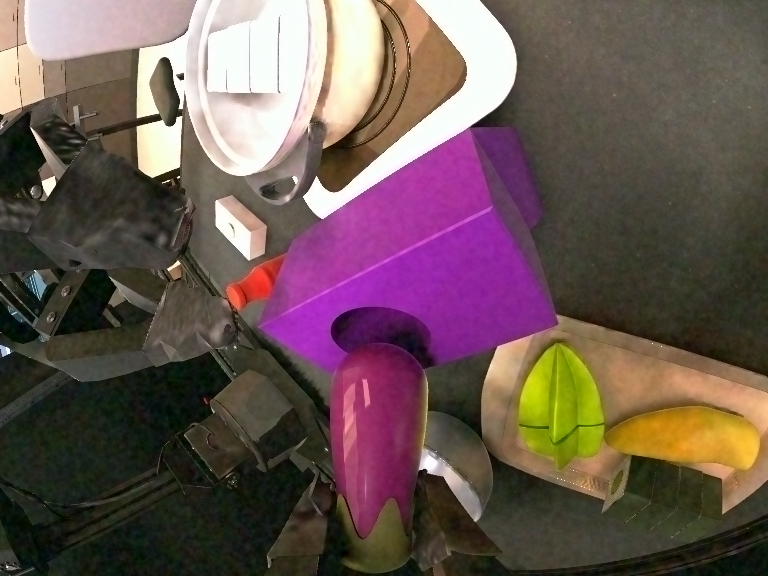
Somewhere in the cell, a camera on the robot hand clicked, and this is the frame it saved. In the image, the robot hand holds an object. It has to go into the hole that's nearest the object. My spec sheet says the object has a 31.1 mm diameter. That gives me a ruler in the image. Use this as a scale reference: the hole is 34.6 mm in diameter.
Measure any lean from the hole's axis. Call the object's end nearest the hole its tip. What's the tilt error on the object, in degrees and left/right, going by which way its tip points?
4° left

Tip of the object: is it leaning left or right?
Left.

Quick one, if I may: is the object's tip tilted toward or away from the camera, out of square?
Toward

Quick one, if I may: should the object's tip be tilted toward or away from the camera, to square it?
Away
